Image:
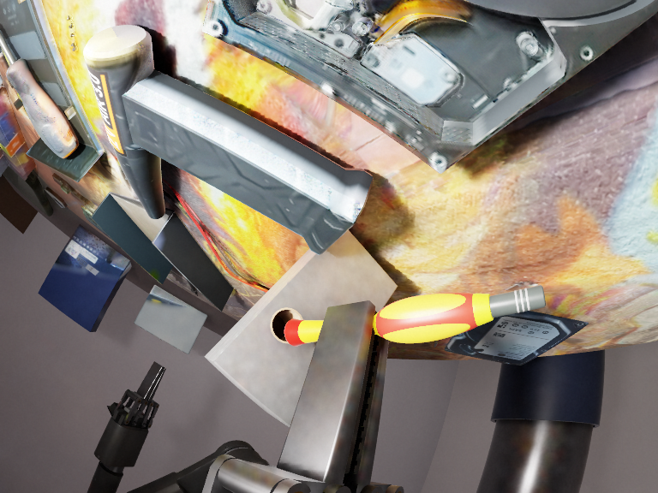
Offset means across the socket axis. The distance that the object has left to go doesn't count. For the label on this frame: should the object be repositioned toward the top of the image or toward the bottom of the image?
Top
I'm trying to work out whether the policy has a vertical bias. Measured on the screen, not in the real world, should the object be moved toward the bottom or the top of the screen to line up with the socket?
Top
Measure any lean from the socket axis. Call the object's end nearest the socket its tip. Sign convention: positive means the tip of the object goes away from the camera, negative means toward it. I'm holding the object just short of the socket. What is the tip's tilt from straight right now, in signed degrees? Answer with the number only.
-23
